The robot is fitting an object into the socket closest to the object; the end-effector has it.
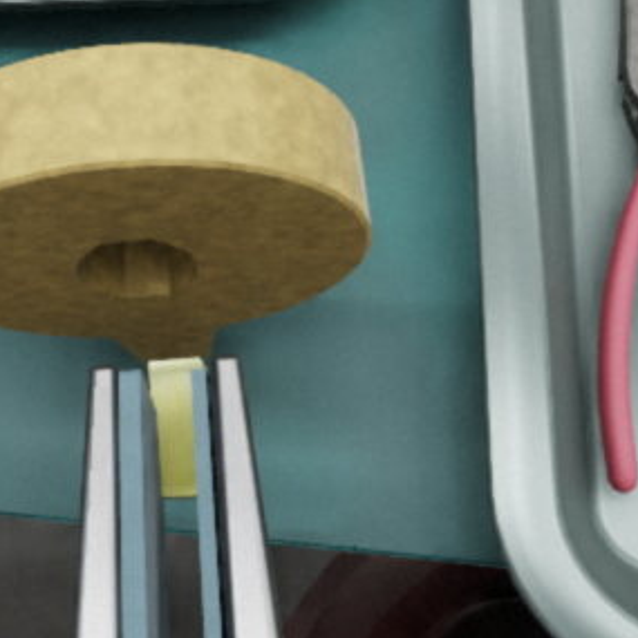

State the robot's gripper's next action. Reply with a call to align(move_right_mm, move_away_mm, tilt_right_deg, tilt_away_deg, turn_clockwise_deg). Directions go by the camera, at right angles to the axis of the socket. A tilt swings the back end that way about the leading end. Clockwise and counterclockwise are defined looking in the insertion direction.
align(-6.2, -2.5, 0, -6, 0)

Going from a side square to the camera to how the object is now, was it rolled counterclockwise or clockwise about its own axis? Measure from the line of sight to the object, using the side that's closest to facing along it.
Counterclockwise
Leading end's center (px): (182, 370)
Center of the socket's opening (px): (137, 271)
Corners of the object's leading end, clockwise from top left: (147, 360), (200, 356), (211, 378), (166, 382)
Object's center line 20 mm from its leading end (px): (191, 494)
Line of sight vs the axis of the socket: 69 degrees
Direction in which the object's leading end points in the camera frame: [-0.07, -0.98, 0.21]
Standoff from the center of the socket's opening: 16.8 mm
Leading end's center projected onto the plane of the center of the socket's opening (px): (175, 274)
